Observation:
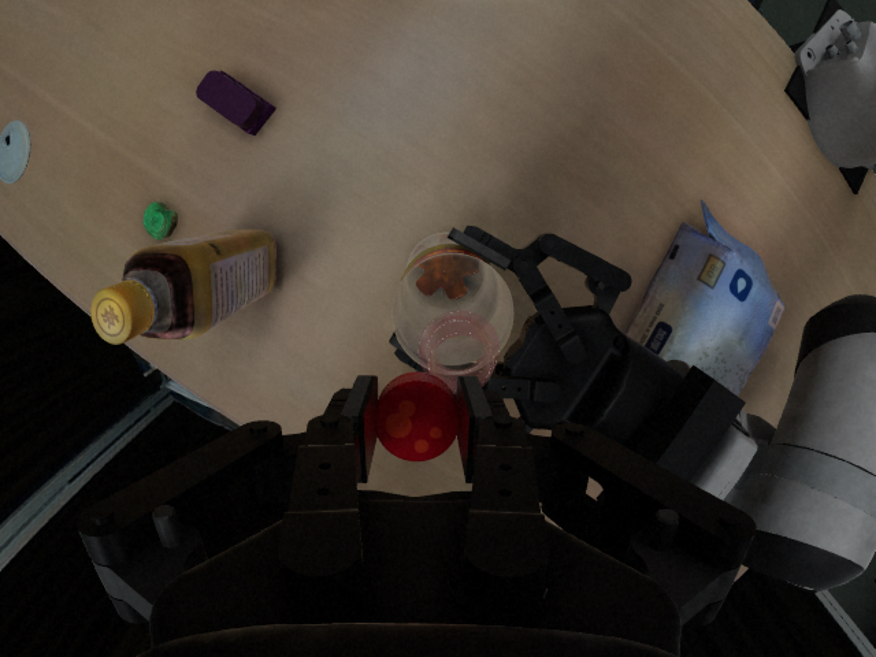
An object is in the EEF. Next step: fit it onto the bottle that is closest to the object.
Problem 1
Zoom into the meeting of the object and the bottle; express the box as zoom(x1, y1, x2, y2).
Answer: zoom(270, 260, 550, 540)
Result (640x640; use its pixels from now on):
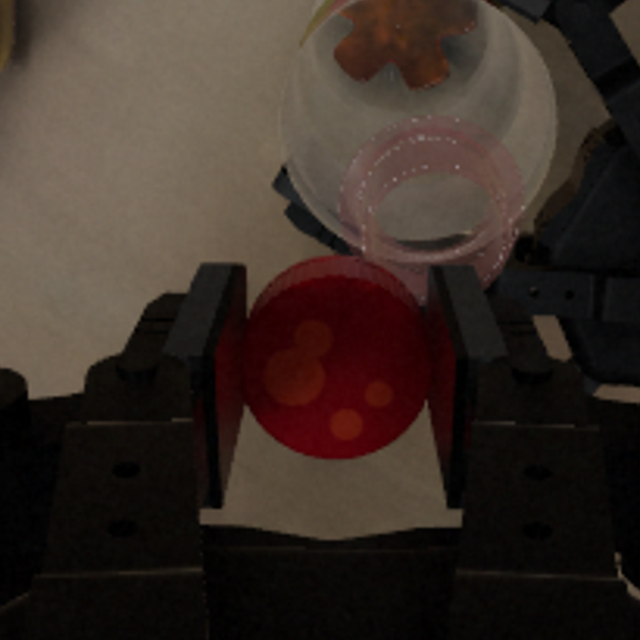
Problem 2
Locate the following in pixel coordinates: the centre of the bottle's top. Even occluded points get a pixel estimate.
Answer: [437, 237]
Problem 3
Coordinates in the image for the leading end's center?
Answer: [336, 343]
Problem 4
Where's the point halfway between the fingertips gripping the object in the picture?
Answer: [337, 339]
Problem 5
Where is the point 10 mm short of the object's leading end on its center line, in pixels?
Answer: [336, 361]
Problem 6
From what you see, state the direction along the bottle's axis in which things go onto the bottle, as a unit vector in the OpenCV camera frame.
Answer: [-0.03, -0.28, 0.96]
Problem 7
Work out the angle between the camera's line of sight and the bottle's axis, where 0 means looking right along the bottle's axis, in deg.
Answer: 21
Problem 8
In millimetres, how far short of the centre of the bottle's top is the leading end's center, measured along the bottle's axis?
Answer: 6.5 mm
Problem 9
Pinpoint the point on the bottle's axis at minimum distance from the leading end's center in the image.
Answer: [440, 252]
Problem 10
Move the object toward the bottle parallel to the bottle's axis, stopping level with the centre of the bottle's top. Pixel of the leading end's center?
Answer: [336, 326]
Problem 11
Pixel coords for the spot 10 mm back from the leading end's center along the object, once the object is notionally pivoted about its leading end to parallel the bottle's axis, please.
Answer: [335, 372]
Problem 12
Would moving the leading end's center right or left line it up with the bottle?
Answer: right
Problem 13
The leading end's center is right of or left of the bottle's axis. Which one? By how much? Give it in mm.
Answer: 17.6 mm left
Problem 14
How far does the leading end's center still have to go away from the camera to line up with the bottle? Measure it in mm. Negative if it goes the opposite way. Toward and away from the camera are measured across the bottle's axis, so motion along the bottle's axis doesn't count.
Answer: -14.4
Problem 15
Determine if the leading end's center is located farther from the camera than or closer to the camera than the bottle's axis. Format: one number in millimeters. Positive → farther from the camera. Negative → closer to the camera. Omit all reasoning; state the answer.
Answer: 14.4
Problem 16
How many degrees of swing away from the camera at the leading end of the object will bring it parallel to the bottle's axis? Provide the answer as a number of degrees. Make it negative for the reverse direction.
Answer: -11
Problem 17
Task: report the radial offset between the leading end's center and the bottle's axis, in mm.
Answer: 22.8
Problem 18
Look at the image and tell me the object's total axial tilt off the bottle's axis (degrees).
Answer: 11
